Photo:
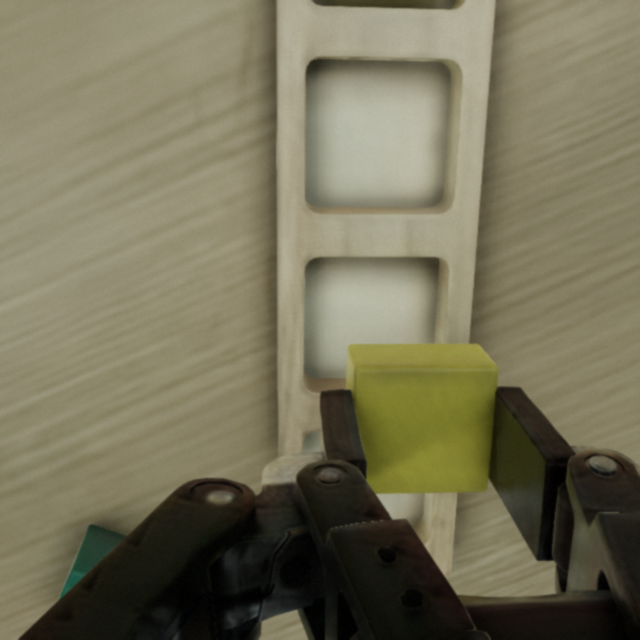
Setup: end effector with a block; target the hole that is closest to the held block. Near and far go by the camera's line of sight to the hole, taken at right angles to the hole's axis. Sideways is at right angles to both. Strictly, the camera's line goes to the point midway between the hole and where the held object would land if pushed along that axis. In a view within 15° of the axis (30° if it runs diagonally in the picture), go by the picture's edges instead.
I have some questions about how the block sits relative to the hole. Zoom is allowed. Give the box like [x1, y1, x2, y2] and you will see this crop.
[200, 170, 540, 510]
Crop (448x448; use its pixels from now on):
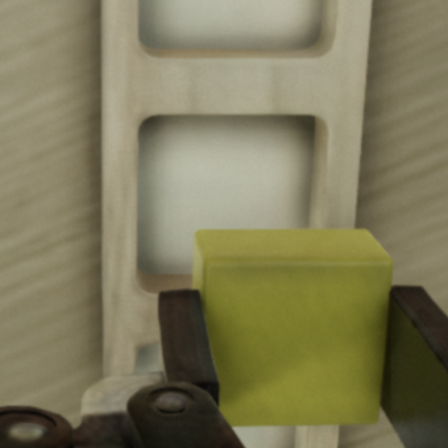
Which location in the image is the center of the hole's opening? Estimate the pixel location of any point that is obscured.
[230, 206]
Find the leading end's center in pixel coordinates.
[276, 307]
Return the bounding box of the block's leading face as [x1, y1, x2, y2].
[188, 227, 368, 384]
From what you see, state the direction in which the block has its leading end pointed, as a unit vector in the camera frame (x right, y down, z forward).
[-0.07, -0.28, 0.96]
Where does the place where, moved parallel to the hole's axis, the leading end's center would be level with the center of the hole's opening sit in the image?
[249, 250]
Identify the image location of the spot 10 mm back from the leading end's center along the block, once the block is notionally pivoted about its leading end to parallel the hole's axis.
[287, 330]
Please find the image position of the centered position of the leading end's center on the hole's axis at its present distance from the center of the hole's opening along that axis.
[255, 256]
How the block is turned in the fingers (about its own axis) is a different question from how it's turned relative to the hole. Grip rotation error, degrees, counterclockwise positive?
-2°
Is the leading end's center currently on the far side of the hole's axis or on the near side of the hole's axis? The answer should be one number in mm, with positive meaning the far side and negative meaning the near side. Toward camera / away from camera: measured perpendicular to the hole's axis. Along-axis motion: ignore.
+11
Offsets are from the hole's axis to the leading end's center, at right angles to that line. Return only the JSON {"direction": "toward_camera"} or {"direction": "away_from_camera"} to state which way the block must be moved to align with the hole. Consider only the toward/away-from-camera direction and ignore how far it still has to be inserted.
{"direction": "toward_camera"}
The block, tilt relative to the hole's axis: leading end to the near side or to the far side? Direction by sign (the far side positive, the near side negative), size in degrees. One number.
+1
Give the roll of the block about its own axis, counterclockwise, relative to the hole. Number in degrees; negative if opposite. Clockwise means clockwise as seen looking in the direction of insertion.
0
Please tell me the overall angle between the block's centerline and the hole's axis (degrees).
1
